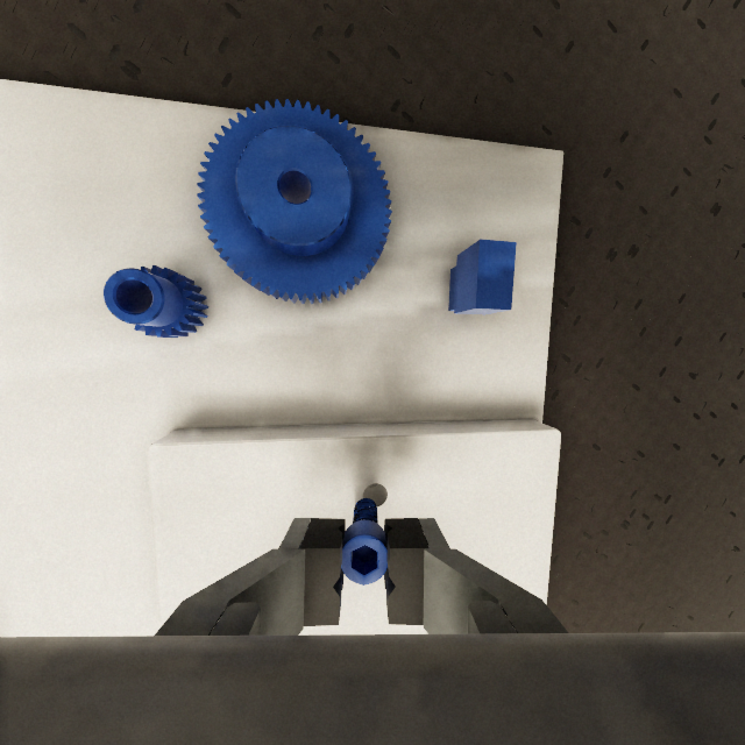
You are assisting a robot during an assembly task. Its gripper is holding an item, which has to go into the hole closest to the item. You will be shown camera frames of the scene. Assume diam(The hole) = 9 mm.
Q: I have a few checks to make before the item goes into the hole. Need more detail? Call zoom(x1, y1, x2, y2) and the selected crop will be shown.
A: zoom(300, 440, 460, 600)
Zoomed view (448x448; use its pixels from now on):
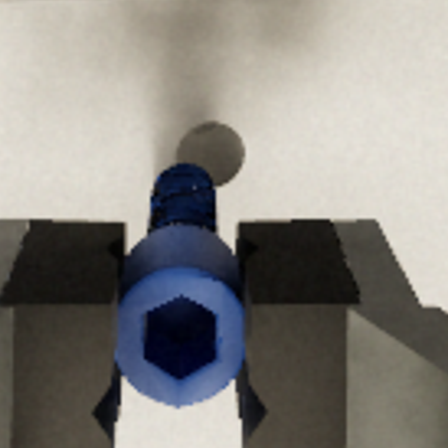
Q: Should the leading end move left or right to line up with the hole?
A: right
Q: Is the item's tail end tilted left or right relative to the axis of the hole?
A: left
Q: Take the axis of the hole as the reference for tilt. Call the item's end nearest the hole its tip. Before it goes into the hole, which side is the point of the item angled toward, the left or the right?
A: It's angled toward the right.
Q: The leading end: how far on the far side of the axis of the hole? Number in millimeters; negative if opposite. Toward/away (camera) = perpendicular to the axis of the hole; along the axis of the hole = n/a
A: 2.6
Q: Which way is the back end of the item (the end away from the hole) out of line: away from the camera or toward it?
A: Toward it
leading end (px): (183, 193)
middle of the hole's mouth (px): (210, 156)
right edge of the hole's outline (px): (244, 146)
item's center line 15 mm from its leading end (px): (182, 257)
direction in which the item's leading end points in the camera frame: [-0.01, 0.03, 1.00]
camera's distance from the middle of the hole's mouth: 11.1 cm
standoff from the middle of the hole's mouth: 2.1 mm
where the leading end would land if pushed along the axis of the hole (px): (181, 184)
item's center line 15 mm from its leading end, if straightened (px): (200, 274)
